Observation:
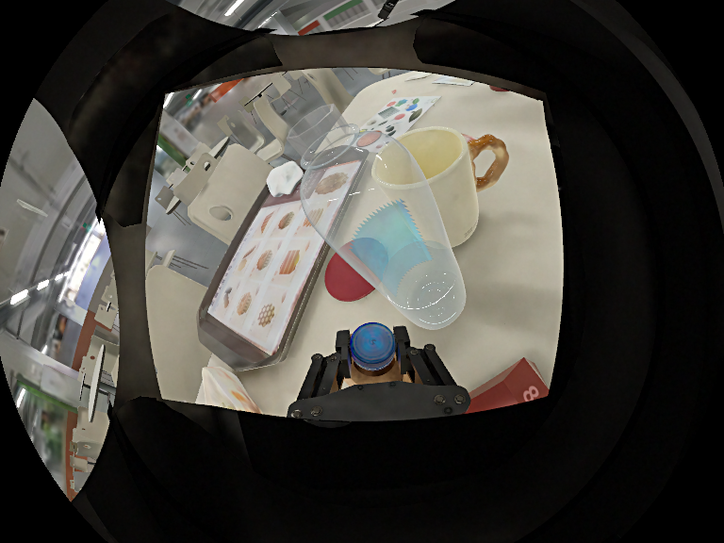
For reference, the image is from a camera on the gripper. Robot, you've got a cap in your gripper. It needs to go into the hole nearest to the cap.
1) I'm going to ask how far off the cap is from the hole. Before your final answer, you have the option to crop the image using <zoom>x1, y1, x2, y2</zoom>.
<zoom>340, 310, 440, 410</zoom>
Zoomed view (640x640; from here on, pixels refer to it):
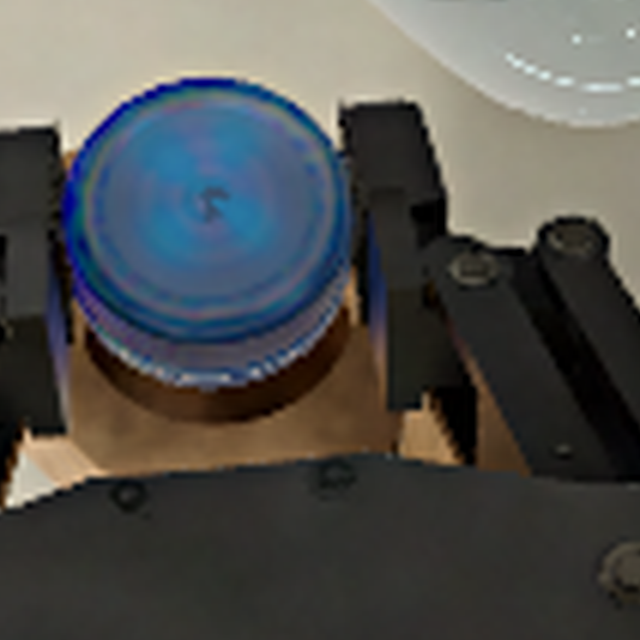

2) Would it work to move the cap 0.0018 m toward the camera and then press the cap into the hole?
No. Swing the cap's rear end 6 degrees away from the camera, pivoting on its leading end. Then make that move, and push it straight in.
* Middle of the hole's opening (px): (215, 297)
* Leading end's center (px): (209, 257)
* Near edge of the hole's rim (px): (224, 425)
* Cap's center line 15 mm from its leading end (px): (207, 207)
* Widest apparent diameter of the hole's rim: 279 px
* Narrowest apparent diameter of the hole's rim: 246 px
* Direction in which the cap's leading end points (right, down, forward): [0.05, 0.62, 0.78]
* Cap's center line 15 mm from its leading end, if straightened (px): (204, 194)
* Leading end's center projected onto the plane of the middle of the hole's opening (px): (211, 283)
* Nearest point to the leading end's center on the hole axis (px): (214, 271)
